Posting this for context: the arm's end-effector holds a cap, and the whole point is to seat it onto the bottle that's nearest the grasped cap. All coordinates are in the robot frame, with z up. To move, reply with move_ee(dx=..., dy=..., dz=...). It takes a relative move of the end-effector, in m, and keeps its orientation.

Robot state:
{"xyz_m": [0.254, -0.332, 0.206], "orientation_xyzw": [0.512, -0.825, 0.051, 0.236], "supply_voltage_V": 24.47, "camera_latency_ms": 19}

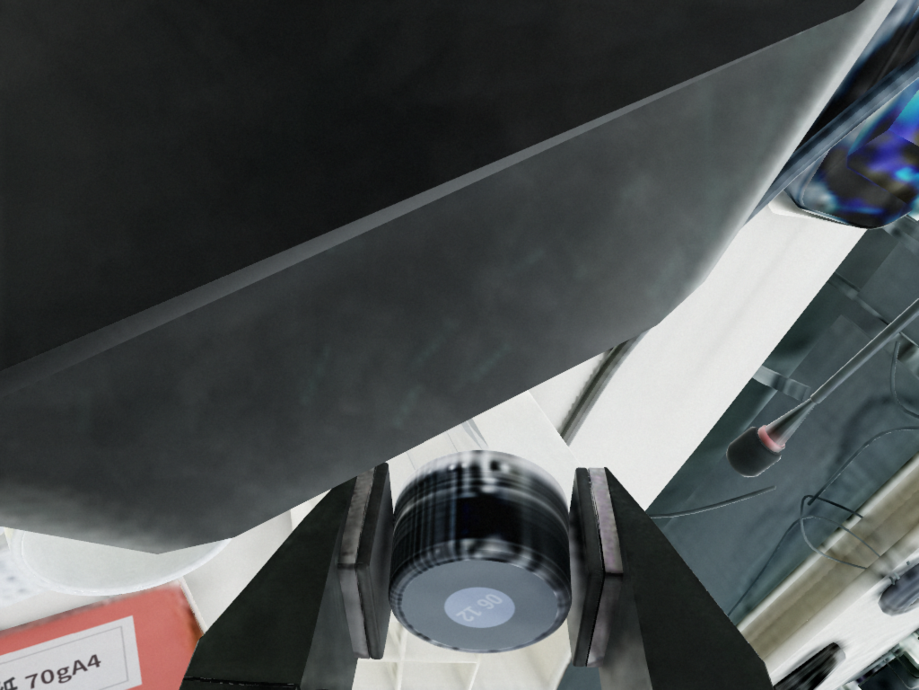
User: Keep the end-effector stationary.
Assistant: move_ee(dx=0.000, dy=0.000, dz=0.000)

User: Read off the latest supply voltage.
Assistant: 24.47 V
